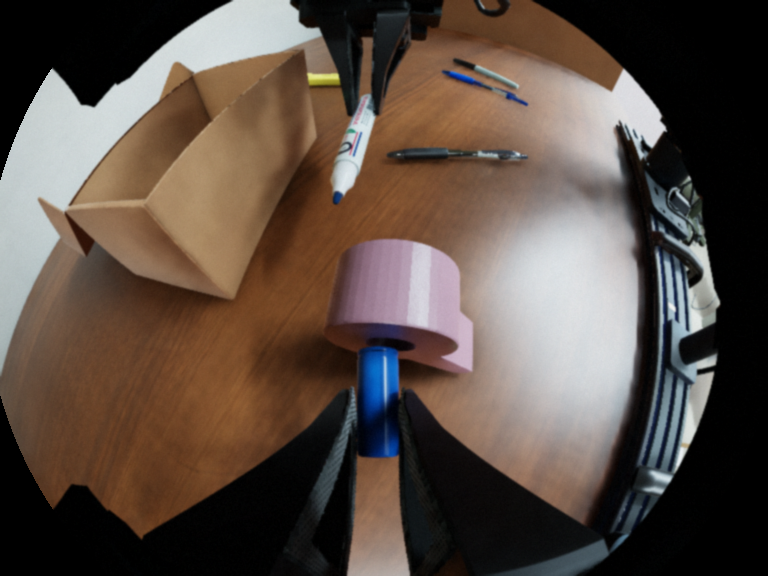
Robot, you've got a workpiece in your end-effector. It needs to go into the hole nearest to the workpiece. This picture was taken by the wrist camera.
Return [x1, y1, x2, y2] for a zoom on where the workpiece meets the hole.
[300, 270, 490, 460]
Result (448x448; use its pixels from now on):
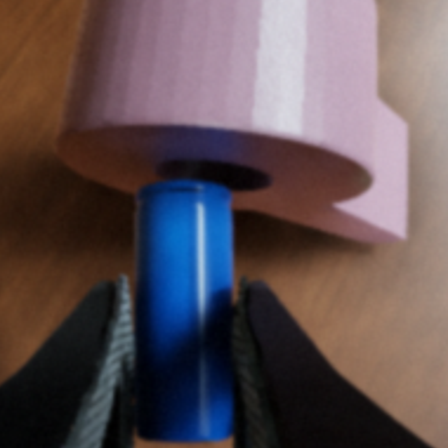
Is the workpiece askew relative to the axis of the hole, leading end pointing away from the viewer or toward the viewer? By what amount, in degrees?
Away, 4°
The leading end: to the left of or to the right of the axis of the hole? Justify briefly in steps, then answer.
Leading end at [183, 194], hole at [213, 176]
Gap along the axis ≈ 4.0 mm
Pushed straight in, it lands at [186, 170]
Its miss has a component of 27.3 px to the left
Scale that way ≈ 6.22 px/mm
Offset = 27.3 / 6.22 = 4.4 mm
So: Left
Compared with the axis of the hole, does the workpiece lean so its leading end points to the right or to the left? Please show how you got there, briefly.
Leading end at [183, 194]
30 mm back along its center line: [184, 386]
If it were straight, that would be at [160, 384]
The difference has a component of 24.2 px to the right
At about 6.82 px/mm, that's 24.2 / 6.82 = 3.5 mm
Its rear end leans asin(3.5 / 30) = 7° that way, so its leading end points to the left
So: Left
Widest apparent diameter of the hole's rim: 123 px
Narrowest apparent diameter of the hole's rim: 30 px
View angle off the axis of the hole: 76°
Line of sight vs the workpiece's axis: 73°
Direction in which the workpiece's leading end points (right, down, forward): [-0.01, -0.87, 0.50]
